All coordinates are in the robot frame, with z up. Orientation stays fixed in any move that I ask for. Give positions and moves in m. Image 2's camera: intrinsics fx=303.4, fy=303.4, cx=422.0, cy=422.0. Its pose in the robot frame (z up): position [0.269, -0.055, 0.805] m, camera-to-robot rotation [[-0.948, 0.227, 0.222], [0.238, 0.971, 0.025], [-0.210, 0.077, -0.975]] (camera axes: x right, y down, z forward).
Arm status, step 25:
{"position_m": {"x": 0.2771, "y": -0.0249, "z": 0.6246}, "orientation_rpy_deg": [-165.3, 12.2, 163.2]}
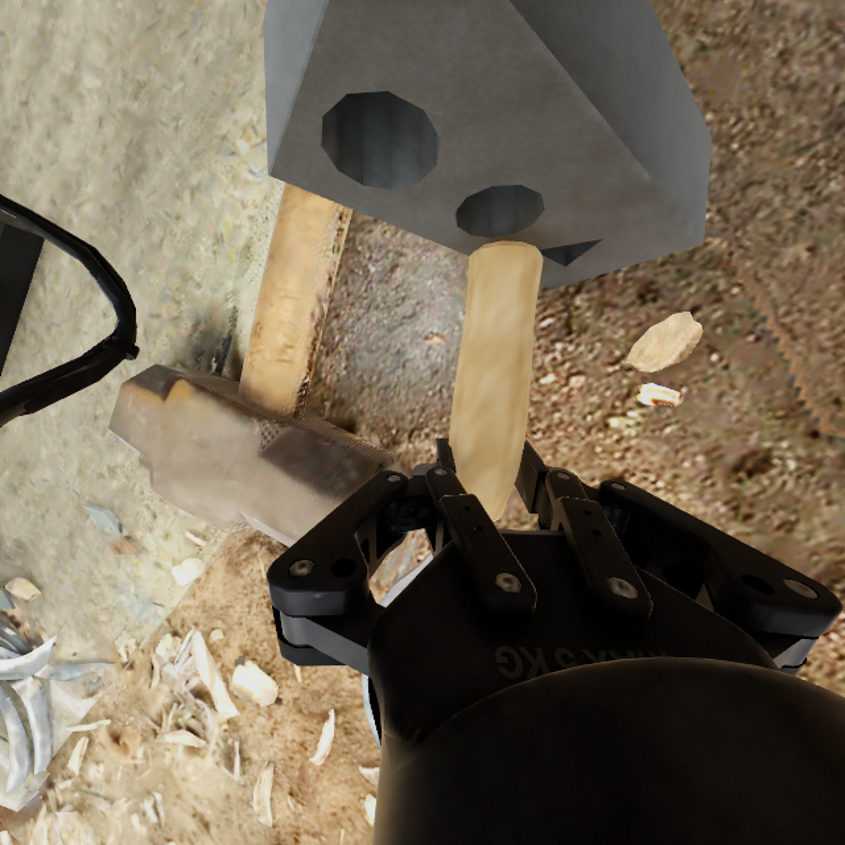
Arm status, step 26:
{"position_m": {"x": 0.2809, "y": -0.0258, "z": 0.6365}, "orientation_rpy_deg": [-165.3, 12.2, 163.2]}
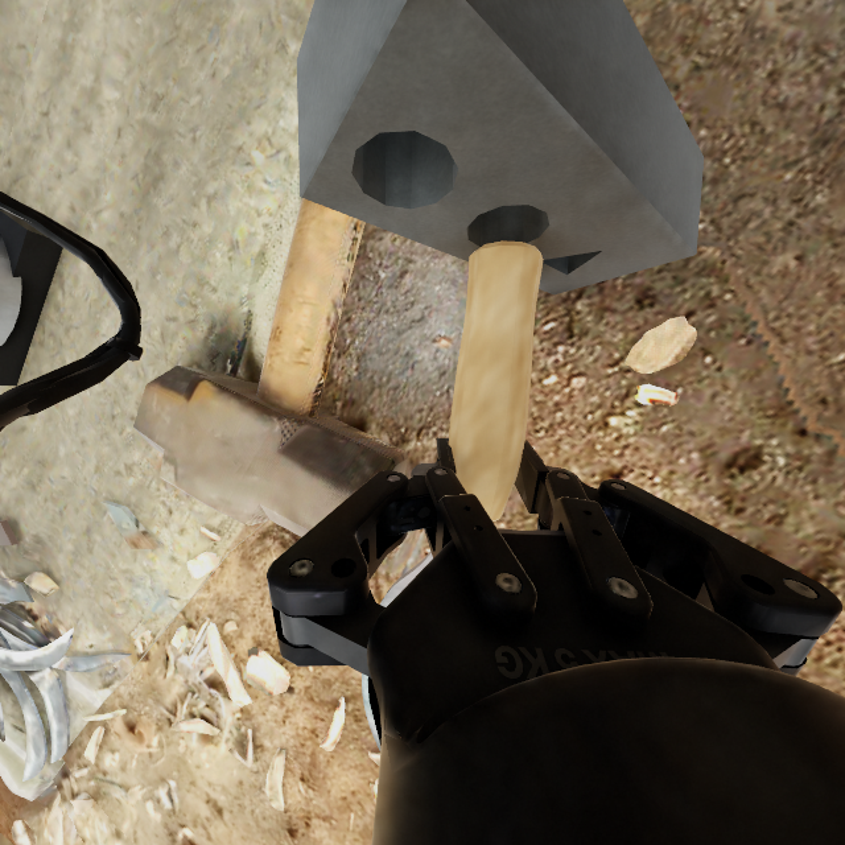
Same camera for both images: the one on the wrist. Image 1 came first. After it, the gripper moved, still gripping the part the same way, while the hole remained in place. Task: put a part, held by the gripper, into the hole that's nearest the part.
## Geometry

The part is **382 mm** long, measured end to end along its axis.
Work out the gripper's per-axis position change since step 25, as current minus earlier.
{"x": 0.0038, "y": -0.0009, "z": 0.0119}
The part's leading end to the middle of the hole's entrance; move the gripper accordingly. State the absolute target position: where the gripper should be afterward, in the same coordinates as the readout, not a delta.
{"x": 0.2792, "y": -0.0332, "z": 0.6415}
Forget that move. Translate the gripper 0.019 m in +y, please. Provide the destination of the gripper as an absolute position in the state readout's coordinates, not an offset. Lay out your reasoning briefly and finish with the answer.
Now at {"x": 0.2809, "y": -0.0258, "z": 0.6365}
Move by {"x": 0.0000, "y": 0.0190, "z": 0.0000}
x: 0.2809 + 0.0000 = 0.2809
y: -0.0258 + 0.0190 = -0.0068
z: 0.6365 + 0.0000 = 0.6365
Final answer: {"x": 0.2809, "y": -0.0068, "z": 0.6365}
